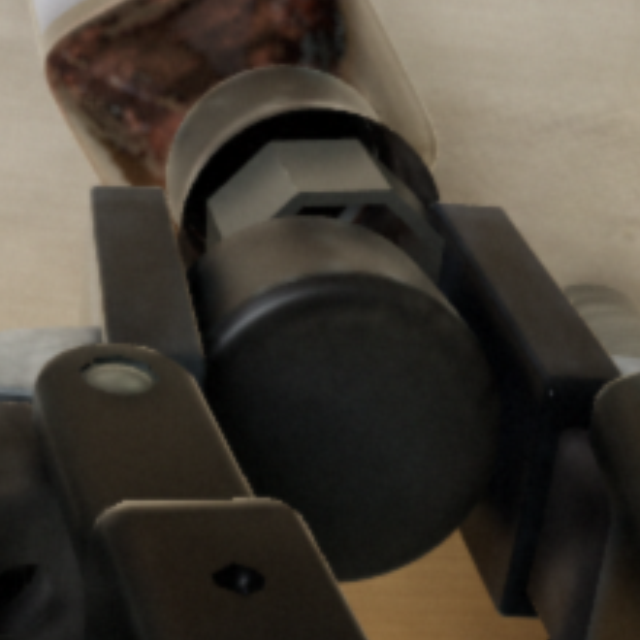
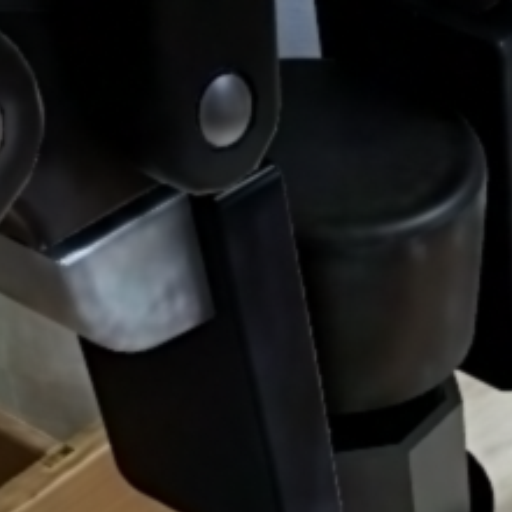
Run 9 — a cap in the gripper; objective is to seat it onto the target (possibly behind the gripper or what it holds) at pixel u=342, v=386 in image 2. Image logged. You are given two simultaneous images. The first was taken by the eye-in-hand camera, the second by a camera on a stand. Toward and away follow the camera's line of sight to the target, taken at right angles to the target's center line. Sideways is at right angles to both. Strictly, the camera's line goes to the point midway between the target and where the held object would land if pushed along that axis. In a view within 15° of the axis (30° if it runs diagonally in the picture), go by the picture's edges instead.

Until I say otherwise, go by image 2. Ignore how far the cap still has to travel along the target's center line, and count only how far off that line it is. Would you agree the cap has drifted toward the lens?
No
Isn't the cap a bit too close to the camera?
No
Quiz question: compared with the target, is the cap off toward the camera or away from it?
Away from it
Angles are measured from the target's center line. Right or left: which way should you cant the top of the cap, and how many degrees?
Left, 4 degrees
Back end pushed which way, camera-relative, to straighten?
Away from the camera.
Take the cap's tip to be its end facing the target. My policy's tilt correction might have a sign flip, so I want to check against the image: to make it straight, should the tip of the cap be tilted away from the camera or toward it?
The tip should be tilted toward the camera.
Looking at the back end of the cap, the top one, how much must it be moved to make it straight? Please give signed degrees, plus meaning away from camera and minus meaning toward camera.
+2°
